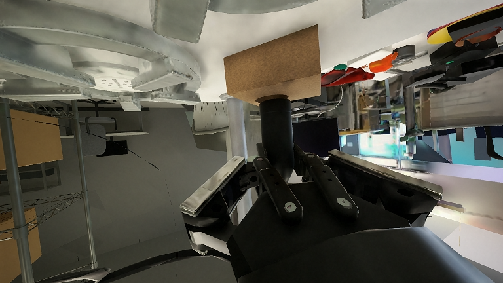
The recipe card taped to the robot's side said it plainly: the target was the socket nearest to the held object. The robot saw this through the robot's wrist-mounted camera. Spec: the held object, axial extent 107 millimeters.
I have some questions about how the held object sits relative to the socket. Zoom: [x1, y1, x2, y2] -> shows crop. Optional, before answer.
[210, 50, 360, 200]
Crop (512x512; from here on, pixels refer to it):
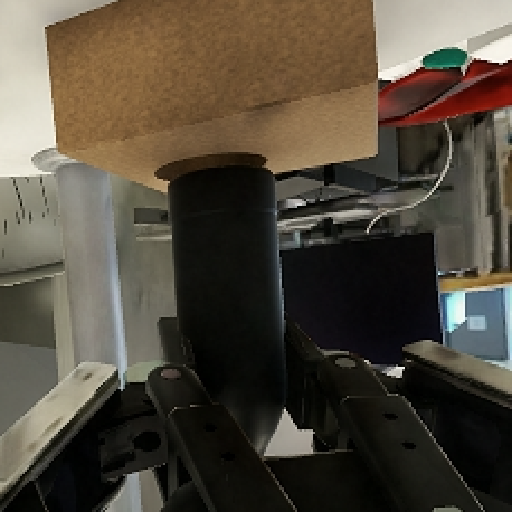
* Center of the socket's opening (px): (210, 168)
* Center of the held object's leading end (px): (219, 177)
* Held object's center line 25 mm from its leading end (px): (225, 261)
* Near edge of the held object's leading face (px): (219, 164)
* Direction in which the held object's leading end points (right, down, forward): [-0.07, -1.00, -0.02]
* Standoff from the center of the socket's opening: 4 mm
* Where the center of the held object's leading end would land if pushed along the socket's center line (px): (218, 164)
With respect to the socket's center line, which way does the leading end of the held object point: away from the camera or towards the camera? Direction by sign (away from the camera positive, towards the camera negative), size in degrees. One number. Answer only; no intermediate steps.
1
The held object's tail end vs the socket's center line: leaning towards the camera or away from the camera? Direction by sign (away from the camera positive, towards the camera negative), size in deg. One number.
-1
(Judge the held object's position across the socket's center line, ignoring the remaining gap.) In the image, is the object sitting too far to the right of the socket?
Yes
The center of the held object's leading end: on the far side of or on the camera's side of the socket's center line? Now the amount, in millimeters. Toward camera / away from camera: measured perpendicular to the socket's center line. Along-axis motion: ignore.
Can't tell exactly from this view: probably between 6 mm to the camera's side and 8 mm to the far side. A closer look or another angle would help.
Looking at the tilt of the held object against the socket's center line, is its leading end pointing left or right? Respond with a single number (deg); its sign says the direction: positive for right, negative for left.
1
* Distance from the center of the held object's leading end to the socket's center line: 5 mm
